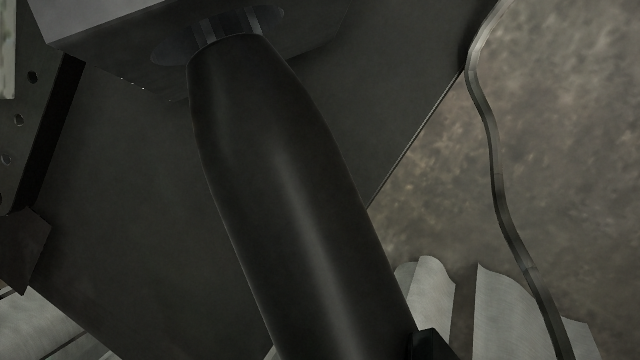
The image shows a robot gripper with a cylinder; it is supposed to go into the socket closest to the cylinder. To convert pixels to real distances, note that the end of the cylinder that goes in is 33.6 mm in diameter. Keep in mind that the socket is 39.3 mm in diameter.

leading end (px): (225, 51)
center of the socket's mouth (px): (219, 37)
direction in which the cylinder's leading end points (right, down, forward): [-0.39, -0.92, 0.04]
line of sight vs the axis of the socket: 75 degrees
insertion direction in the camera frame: [-0.36, -0.93, -0.09]
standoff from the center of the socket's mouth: 3.0 mm
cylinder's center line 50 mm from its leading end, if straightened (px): (288, 209)
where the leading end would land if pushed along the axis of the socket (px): (221, 41)

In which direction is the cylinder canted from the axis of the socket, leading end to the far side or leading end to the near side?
far side

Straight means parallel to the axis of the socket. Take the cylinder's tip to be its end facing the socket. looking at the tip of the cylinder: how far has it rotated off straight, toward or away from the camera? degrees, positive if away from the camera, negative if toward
+7°

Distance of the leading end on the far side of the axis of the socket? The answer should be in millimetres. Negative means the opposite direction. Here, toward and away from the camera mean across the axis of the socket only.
4.9
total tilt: 7 degrees
